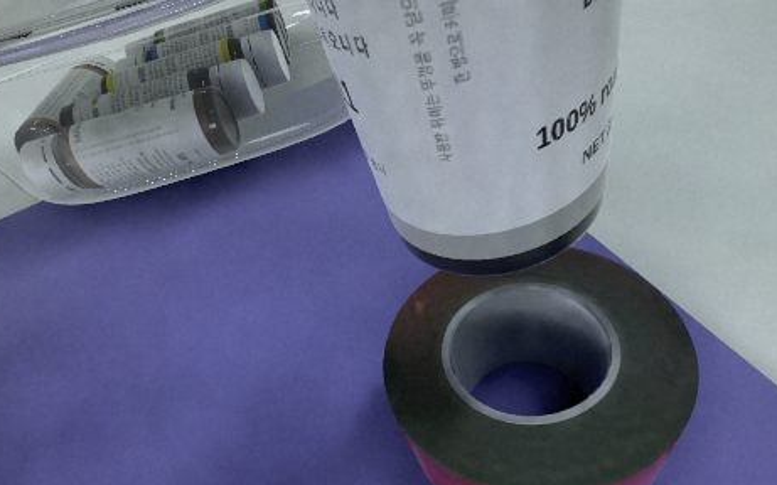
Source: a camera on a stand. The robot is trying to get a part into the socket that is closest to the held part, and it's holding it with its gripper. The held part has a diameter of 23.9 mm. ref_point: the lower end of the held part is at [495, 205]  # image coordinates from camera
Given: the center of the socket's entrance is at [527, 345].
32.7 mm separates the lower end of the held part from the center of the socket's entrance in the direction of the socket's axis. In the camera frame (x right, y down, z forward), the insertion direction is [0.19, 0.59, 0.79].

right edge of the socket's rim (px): [610, 344]
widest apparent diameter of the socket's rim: 159 px
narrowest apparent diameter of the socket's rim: 127 px
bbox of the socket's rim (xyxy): [450, 287, 609, 415]
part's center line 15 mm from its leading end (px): [476, 79]
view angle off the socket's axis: 35°
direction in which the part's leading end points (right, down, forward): [0.27, 0.55, 0.79]
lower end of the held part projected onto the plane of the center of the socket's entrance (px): [503, 359]
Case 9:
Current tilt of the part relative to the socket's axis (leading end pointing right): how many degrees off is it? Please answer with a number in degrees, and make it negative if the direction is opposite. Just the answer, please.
4
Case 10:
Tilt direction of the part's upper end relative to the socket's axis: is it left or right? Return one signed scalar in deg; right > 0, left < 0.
-4
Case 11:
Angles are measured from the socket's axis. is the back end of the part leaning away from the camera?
no
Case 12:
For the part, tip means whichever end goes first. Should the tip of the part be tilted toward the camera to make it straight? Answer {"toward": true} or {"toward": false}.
{"toward": true}
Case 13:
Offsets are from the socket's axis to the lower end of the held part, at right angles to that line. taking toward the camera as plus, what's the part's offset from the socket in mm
+2.8 mm
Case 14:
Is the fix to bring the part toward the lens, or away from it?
Away from the lens, 2.8 mm.
